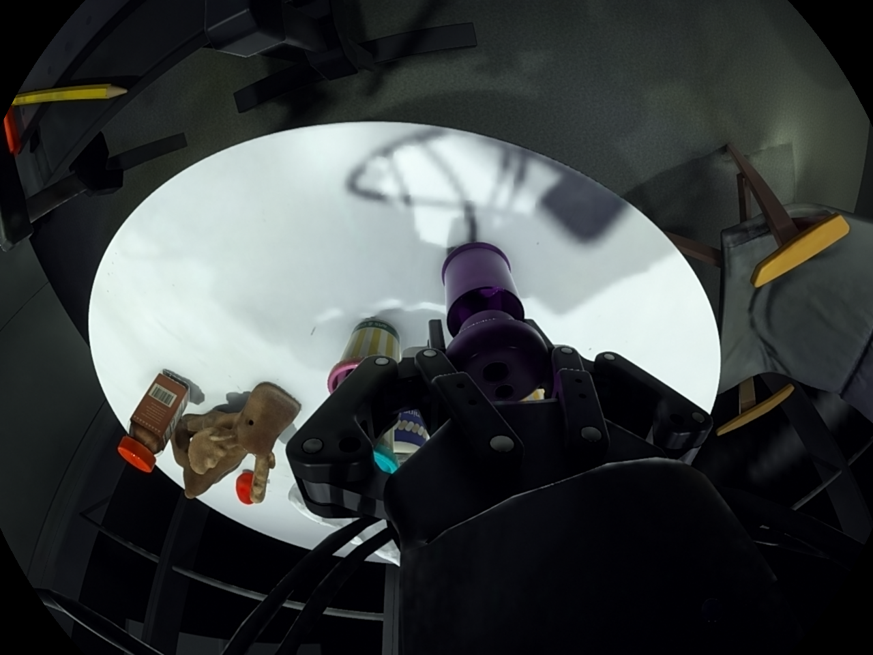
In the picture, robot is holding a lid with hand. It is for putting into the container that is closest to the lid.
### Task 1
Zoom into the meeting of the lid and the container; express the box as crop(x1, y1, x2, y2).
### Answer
crop(370, 210, 570, 410)
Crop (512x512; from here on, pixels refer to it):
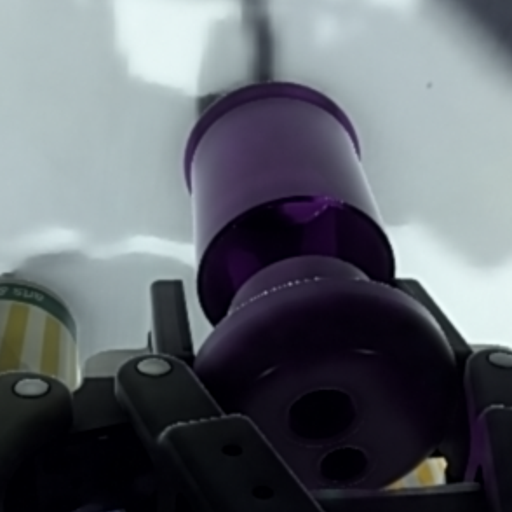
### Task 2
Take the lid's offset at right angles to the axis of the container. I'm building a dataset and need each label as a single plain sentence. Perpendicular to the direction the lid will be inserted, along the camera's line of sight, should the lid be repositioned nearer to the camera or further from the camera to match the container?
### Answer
It should be repositioned further from the camera.
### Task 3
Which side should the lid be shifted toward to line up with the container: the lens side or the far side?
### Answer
the far side
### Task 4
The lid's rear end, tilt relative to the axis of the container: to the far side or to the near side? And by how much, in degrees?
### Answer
0 degrees
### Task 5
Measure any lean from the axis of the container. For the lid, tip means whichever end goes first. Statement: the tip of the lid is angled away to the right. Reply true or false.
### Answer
false
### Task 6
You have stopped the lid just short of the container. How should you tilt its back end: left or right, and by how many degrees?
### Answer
Left, 2°
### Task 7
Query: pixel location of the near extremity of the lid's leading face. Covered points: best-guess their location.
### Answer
[291, 257]
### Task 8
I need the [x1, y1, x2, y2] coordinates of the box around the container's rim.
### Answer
[205, 203, 389, 352]
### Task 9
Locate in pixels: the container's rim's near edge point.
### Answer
[281, 204]
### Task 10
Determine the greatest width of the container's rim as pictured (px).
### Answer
187 px
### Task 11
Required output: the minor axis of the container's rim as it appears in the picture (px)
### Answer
148 px
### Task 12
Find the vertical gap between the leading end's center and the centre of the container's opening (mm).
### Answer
20.3 mm
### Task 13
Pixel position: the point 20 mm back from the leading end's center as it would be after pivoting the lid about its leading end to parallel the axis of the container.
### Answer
[318, 395]
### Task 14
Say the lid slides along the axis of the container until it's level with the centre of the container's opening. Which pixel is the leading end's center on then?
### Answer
[291, 257]
